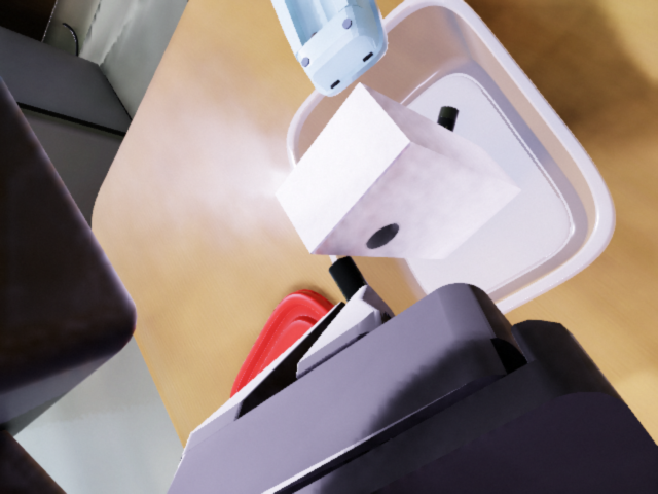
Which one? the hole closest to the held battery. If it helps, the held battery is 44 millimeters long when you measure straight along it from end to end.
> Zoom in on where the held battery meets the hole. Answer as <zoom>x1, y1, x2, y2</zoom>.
<zoom>240, 130, 450, 340</zoom>
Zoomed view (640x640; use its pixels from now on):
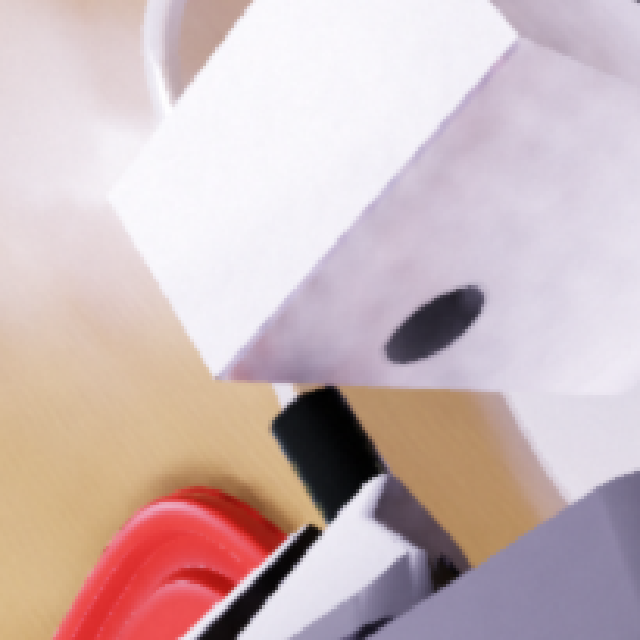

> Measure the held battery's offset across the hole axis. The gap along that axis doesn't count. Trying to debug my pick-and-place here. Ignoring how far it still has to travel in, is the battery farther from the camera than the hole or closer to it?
Closer

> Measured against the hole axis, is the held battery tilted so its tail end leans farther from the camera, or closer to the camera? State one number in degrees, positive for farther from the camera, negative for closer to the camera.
8

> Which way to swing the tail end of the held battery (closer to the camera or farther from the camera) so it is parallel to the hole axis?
closer
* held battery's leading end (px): (297, 399)
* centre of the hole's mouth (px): (435, 327)
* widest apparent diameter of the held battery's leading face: 78 px
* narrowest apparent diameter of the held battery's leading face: 22 px
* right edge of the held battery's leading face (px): (330, 377)
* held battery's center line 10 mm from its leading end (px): (338, 465)
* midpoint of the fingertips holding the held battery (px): (376, 540)
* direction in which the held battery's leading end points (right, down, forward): [-0.50, -0.80, 0.32]
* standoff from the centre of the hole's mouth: 0.0011 m
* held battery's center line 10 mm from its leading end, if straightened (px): (336, 462)
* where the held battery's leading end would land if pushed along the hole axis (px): (293, 392)
